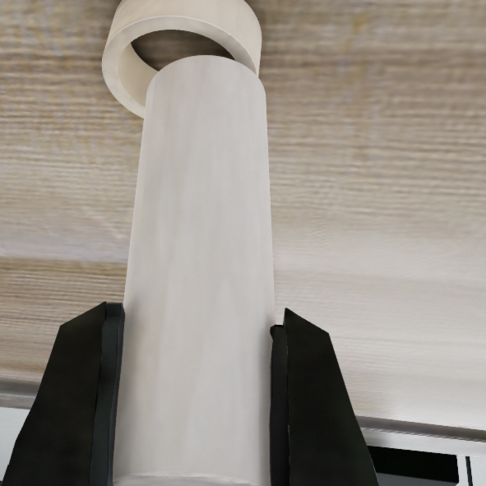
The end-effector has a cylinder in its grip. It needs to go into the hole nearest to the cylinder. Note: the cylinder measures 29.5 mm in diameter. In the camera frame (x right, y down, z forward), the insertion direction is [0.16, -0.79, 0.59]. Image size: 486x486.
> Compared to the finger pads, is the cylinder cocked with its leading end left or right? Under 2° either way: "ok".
ok
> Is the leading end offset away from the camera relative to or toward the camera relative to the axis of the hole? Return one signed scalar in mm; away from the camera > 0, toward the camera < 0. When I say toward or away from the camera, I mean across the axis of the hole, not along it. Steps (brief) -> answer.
Leading end at [205, 98], hole at [178, 78]
Gap along the axis ≈ 8.4 mm
Pushed straight in, it lands at [209, 74]
Its miss has a component of 8.3 px toward the camera
Scale that way ≈ 2.72 px/mm
Offset = 8.3 / 2.72 = 3.1 mm
Final answer: -3.1
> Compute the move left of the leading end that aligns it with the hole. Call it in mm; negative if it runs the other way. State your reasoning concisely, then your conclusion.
Leading end at [205, 98], hole at [178, 78]
Gap along the axis ≈ 8.4 mm
Pushed straight in, it lands at [209, 74]
Its miss has a component of 29.9 px right
Scale that way ≈ 3.87 px/mm
Offset = 29.9 / 3.87 = 7.7 mm
Final answer: 7.7
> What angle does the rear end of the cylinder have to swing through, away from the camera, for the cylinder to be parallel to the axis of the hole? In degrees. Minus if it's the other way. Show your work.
Leading end at [205, 98]
50 mm back along its center line: [199, 274]
If it were straight, that would be at [178, 276]
The difference has a component of 4.8 px toward the camera
At about 2.29 px/mm, that's 4.8 / 2.29 = 2.1 mm
Its rear end leans asin(2.1 / 50) = 2° that way, so its leading end points away from the camera
Final answer: 2
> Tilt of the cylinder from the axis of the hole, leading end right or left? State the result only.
Left
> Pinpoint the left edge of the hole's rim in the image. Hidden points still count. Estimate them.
[116, 67]
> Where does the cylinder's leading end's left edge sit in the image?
[146, 92]
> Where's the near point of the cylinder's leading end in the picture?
[214, 54]
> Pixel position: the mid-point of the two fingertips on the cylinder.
[197, 338]
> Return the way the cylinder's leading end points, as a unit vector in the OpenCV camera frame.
[0.08, -0.78, 0.62]
